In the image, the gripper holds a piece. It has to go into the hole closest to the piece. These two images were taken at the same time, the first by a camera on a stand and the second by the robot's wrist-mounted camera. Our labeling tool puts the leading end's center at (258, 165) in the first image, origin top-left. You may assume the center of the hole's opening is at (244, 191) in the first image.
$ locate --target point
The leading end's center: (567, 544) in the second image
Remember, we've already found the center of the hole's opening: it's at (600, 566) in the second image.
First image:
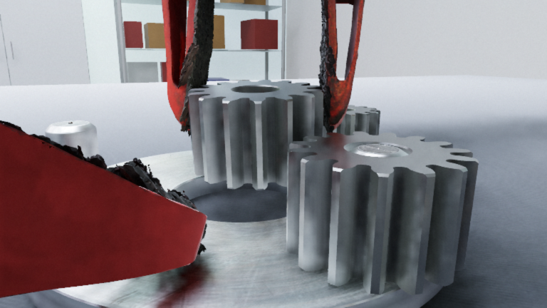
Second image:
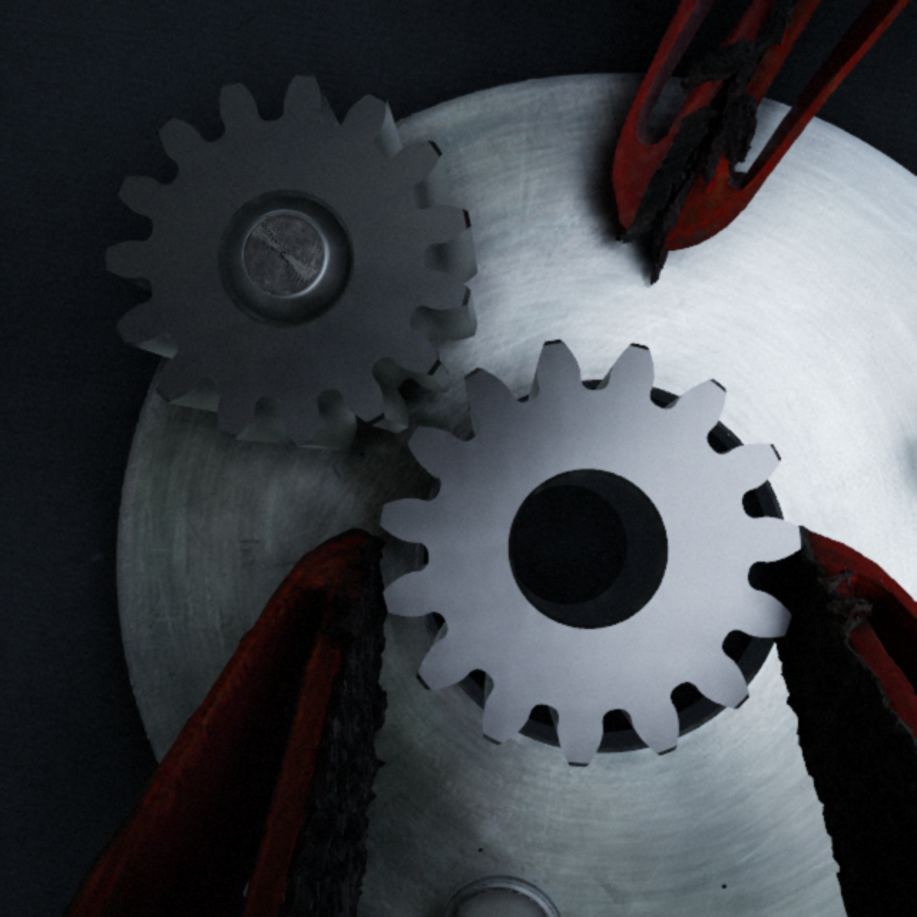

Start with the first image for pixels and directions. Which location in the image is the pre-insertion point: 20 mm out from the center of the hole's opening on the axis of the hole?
(243, 135)

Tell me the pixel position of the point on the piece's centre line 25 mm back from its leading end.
(255, 89)

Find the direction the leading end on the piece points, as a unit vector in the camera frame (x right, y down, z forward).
[0.02, 0.95, 0.31]

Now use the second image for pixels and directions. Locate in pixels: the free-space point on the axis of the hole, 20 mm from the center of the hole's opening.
(618, 585)

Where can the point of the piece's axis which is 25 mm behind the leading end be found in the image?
(587, 548)

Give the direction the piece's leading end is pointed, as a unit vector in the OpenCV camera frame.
[0.04, 0.08, 1.00]

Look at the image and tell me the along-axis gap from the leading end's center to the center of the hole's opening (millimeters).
11.0 mm

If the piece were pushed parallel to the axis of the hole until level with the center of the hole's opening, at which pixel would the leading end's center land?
(561, 537)

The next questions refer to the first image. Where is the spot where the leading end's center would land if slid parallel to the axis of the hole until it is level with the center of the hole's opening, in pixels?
(258, 196)

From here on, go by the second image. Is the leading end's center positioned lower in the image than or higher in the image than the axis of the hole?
higher

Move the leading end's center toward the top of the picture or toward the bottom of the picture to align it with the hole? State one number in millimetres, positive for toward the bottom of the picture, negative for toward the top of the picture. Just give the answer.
3.9

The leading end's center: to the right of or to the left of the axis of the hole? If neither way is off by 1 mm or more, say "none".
left

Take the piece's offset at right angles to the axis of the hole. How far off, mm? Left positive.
5.4 mm

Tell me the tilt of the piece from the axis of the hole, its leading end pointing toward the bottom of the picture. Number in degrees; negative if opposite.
4.2

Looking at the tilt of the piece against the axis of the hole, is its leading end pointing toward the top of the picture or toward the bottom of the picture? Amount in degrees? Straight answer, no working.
down, 4.2°

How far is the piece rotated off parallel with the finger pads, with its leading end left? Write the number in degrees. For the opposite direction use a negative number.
0.0

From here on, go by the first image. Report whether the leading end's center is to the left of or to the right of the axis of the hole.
right

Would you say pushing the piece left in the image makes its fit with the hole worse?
No
